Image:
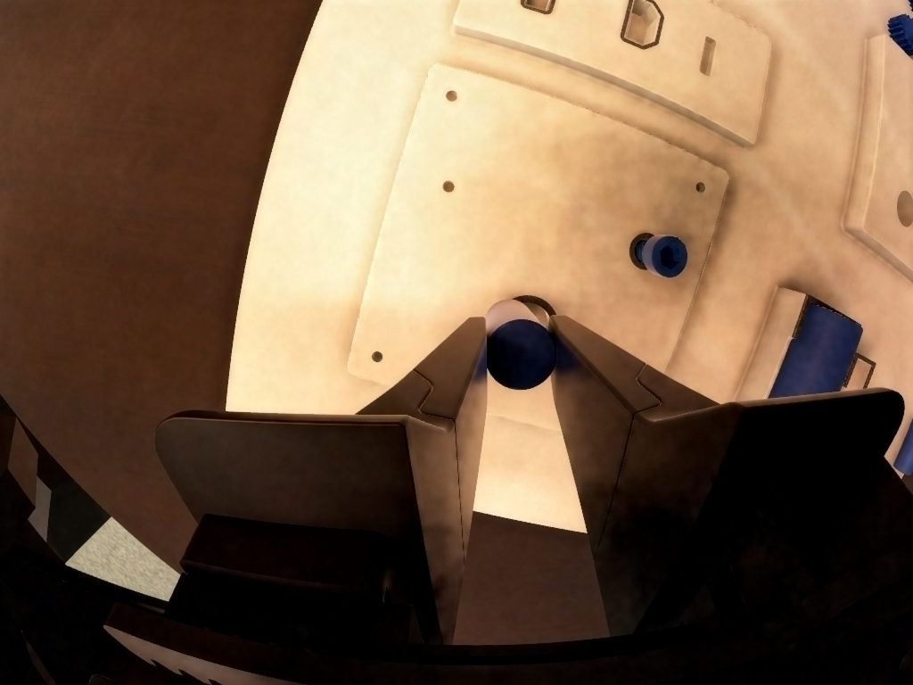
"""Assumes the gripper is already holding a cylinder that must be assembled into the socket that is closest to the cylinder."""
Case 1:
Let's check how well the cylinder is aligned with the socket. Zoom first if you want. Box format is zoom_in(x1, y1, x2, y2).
zoom_in(440, 250, 600, 410)
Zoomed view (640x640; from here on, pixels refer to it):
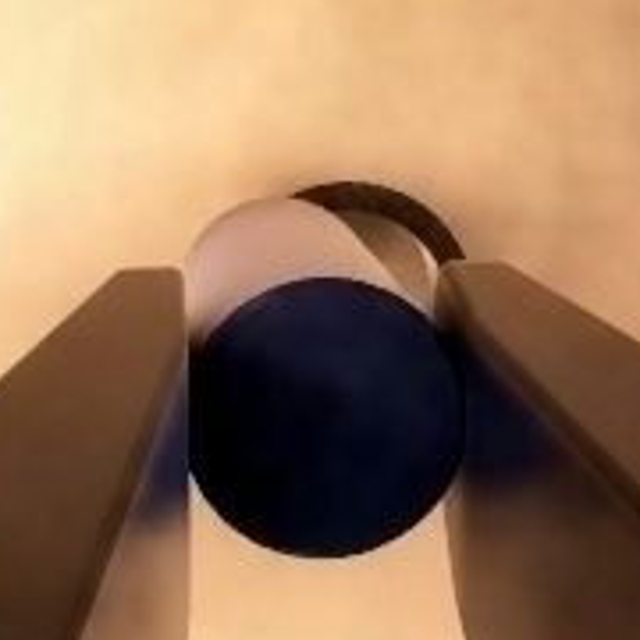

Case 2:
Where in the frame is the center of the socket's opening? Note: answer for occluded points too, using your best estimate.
(346, 312)

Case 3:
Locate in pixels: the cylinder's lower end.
(276, 294)

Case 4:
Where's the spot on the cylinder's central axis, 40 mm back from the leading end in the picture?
(316, 389)

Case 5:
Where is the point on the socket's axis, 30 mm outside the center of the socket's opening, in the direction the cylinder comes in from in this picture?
(407, 413)

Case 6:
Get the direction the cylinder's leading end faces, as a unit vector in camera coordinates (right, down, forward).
[0.05, -0.18, 0.98]

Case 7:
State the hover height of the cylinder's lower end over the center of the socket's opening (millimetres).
3 mm

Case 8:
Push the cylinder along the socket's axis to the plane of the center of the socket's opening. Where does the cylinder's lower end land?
(272, 286)

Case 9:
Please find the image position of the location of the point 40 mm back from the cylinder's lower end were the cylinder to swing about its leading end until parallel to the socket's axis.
(343, 440)

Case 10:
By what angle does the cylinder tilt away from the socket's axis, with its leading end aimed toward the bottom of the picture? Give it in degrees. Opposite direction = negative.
4

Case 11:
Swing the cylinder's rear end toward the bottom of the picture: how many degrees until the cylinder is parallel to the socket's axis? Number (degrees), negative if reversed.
4

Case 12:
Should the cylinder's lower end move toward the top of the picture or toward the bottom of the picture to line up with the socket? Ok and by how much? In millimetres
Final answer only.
down, 2 mm

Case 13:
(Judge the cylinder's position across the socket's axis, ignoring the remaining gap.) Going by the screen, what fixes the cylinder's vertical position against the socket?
Bring it lower
